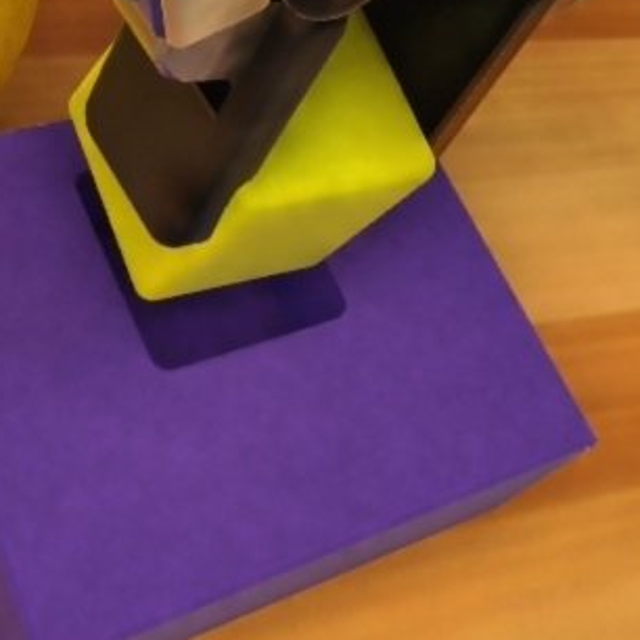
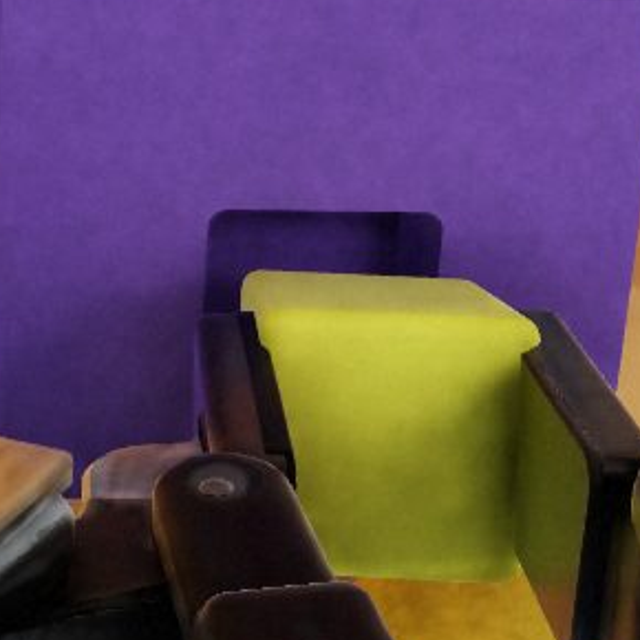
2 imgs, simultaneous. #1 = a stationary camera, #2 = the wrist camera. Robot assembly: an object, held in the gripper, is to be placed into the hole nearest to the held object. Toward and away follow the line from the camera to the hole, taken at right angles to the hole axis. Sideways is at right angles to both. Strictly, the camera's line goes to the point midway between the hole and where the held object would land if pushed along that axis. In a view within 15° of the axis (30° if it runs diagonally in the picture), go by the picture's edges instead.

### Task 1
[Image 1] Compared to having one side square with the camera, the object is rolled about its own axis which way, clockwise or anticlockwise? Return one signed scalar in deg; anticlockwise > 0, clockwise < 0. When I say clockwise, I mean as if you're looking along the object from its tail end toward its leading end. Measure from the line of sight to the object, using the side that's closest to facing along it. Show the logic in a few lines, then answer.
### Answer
Across its leading end, its midline runs from [153, 92] to [230, 287]
Square to the camera, that would run from [114, 108] to [267, 265]
So it's rolled about 29° clockwise
Final answer: -29

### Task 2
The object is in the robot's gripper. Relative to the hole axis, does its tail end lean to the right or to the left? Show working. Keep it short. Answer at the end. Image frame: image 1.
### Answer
Leading end at [191, 187]
10 mm back along its center line: [227, 151]
If it were straight, that would be at [215, 146]
The difference has a component of 13.5 px to the right
At about 7.96 px/mm, that's 13.5 / 7.96 = 1.7 mm
Its tail end leans asin(1.7 / 10) = 10° that way, so its leading end points to the left
Final answer: right

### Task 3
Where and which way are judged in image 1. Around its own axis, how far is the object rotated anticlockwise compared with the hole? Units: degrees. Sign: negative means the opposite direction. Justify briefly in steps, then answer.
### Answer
Across its leading end, its midline runs from [153, 92] to [230, 287]
Matched to the hole, that would run from [153, 92] to [231, 286]
So it's rolled about 0°
Final answer: 0

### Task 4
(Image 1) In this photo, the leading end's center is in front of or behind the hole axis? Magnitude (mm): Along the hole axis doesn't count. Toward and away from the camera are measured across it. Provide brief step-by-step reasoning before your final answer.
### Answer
Image 1: leading end at [191, 187], hole at [212, 244]
Image 2: leading end at [351, 387], hole at [318, 326]
Let g be the gap along the axis, d the offset away from image 1's camera, and s the offset to the right in image 1
s ≈ -6.4 mm
In image 1 it looks 4.8 mm out along the axis: 0.57 g + 0.82 d + 0.03 s = 4.8
In image 2 it looks -1.9 mm across the axis (right is positive): -1.0 d + 0.08 s = -1.9
Solving: g = 6.8 mm, d = 1.4 mm
Final answer: behind, 1.4 mm

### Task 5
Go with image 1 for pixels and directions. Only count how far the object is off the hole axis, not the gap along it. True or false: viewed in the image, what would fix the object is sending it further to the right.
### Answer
True

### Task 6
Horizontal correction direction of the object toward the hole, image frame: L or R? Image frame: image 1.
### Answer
R
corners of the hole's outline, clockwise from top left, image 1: [69, 174], [259, 132], [352, 314], [157, 374]
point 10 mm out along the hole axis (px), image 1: [236, 207]
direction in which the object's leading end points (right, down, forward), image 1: [-0.47, 0.44, 0.77]
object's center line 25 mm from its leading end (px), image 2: [387, 440]
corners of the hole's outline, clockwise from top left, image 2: [209, 209], [444, 212], [421, 436], [195, 437]
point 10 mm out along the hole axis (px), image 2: [339, 350]
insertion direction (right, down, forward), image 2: [-0.10, -0.25, 0.96]
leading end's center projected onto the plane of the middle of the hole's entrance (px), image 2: [336, 369]
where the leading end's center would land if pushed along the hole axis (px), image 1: [176, 212]
